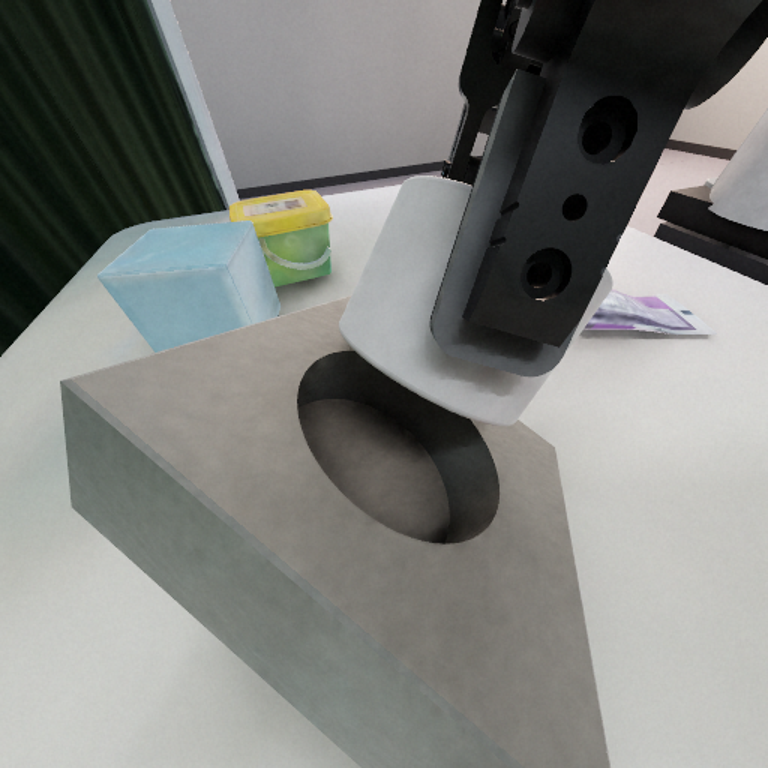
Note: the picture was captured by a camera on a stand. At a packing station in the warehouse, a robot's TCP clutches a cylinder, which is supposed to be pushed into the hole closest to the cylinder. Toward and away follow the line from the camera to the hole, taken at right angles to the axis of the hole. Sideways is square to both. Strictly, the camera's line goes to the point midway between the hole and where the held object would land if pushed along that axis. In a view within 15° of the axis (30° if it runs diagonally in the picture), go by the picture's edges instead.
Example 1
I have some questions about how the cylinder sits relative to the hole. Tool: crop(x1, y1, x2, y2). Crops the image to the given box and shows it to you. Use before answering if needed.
crop(190, 220, 560, 590)
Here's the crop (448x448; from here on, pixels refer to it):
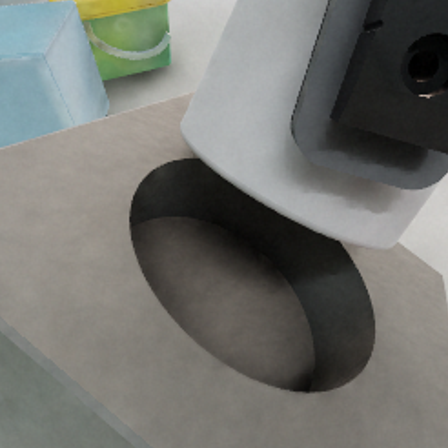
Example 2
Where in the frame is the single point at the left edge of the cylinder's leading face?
[189, 124]
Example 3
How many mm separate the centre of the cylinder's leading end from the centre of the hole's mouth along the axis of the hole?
9.9 mm
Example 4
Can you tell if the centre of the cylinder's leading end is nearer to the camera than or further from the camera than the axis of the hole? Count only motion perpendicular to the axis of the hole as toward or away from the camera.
Further
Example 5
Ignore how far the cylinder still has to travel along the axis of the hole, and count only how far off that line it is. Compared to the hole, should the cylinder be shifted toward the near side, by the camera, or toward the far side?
Toward the near side, 12.9 mm.
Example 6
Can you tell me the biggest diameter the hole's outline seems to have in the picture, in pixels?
291 px
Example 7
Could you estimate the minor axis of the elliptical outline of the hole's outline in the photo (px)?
175 px
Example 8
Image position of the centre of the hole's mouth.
[263, 249]
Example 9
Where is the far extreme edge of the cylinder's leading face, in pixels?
[302, 169]
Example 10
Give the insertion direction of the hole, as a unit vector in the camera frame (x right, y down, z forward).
[-0.49, 0.69, 0.53]
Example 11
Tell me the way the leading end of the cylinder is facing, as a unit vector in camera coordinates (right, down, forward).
[-0.45, 0.84, 0.30]
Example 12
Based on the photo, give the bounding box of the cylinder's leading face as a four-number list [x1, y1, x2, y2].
[177, 125, 392, 253]
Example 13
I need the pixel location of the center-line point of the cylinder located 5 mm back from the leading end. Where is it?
[296, 162]
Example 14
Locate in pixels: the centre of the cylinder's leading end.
[285, 180]
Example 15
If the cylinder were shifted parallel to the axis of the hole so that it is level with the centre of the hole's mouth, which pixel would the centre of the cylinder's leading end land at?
[262, 209]
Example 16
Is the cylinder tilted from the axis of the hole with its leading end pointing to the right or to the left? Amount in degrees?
Right, 8 deg
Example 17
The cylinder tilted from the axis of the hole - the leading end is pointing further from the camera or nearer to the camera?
Nearer
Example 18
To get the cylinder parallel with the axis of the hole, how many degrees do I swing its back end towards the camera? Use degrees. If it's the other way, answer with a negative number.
13
